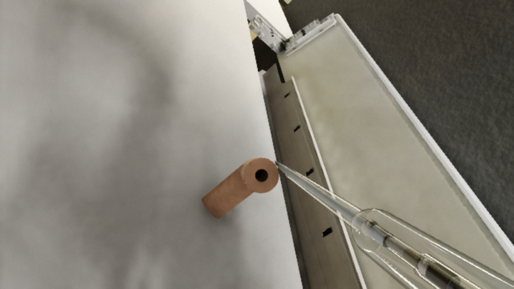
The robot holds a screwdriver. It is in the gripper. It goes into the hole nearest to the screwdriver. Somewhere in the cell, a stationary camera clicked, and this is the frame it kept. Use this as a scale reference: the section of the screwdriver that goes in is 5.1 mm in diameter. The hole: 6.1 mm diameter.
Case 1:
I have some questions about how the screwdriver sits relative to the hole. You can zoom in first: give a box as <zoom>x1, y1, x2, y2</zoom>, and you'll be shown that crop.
<zoom>230, 110, 330, 210</zoom>
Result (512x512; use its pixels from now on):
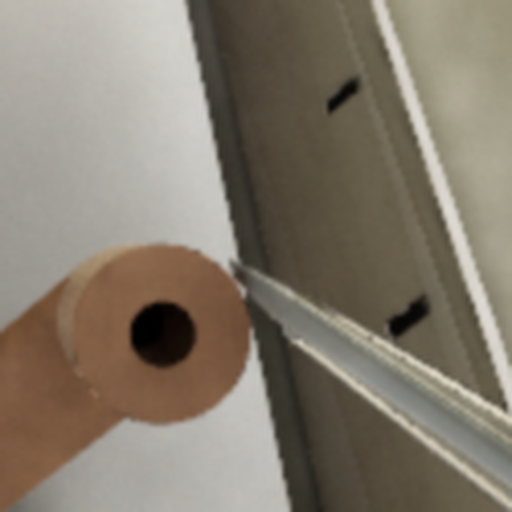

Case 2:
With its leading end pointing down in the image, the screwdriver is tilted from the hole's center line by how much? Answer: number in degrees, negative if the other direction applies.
-16.7

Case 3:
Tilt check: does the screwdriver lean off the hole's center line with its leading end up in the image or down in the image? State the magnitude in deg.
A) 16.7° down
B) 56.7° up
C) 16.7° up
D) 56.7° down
C

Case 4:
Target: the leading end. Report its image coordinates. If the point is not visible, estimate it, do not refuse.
(234, 271)

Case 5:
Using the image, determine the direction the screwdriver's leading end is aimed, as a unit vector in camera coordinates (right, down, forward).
[-0.39, -0.25, 0.89]

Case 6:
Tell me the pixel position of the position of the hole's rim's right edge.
(195, 334)

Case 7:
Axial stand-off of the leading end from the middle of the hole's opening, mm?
Can't tell exactly when looking along the axis: about 0 to 15 mm. A look from the side would settle it.

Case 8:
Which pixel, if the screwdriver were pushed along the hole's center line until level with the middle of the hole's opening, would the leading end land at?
(231, 270)

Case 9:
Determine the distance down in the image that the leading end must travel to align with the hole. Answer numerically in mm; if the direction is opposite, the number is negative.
5.9

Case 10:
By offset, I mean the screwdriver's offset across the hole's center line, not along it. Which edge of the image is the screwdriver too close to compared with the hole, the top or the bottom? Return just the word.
top

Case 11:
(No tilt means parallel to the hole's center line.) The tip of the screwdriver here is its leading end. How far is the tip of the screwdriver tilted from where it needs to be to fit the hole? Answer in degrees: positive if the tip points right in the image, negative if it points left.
-18.0°

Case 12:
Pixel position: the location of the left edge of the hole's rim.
(129, 334)
